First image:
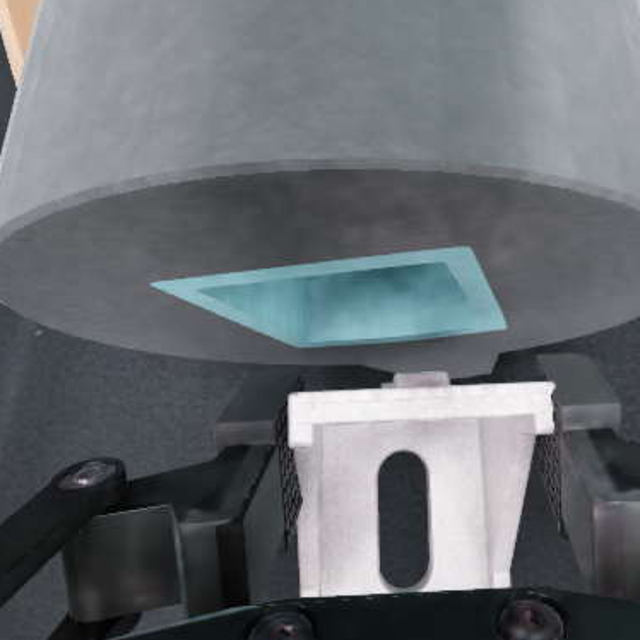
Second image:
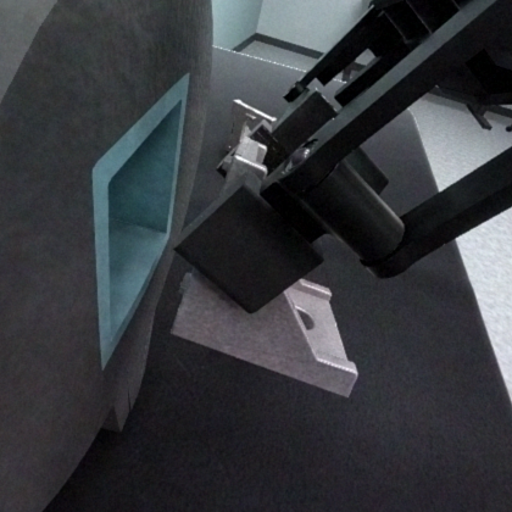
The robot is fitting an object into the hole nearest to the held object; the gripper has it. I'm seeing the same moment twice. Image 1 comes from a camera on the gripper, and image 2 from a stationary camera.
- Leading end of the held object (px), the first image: (409, 377)
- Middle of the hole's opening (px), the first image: (363, 311)
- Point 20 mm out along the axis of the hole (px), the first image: (363, 440)
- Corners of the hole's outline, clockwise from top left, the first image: (193, 289), (444, 260), (487, 328), (311, 344)
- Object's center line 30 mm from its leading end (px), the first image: (415, 588)
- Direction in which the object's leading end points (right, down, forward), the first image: [-0.05, -0.96, 0.29]
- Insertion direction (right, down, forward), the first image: [-0.05, -0.92, 0.39]
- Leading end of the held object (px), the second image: (201, 224)
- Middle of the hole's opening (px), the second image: (147, 219)
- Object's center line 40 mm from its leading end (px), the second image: (359, 281)
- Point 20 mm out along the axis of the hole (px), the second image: (237, 243)
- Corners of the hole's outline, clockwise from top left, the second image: (182, 96), (166, 238), (110, 349), (107, 181)
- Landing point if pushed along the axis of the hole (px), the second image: (157, 212)
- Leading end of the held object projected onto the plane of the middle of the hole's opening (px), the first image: (407, 312)
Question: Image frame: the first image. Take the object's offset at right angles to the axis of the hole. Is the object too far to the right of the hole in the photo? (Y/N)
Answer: Y
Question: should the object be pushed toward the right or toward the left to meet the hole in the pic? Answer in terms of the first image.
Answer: toward the left
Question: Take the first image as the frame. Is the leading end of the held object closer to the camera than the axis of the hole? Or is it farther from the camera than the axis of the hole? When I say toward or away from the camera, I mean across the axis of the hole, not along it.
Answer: Farther
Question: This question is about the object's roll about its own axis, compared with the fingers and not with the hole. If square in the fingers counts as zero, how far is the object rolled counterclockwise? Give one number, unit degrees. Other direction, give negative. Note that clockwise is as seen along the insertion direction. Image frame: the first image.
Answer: -9
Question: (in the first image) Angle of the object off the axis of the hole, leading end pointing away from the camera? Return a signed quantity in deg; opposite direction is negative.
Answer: -6
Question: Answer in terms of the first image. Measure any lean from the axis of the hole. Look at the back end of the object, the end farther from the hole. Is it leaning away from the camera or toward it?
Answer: Away
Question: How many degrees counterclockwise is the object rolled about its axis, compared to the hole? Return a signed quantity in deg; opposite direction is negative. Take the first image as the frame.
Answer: -20
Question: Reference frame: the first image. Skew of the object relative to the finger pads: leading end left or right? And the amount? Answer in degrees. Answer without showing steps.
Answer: 0°
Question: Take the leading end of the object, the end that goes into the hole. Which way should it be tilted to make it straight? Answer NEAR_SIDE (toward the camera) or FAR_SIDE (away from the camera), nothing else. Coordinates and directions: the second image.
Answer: FAR_SIDE
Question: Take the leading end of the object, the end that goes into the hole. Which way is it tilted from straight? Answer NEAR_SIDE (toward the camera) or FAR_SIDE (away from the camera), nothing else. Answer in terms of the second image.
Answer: NEAR_SIDE
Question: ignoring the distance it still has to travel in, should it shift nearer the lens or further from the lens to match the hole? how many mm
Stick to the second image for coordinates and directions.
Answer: nearer the lens, 7 mm
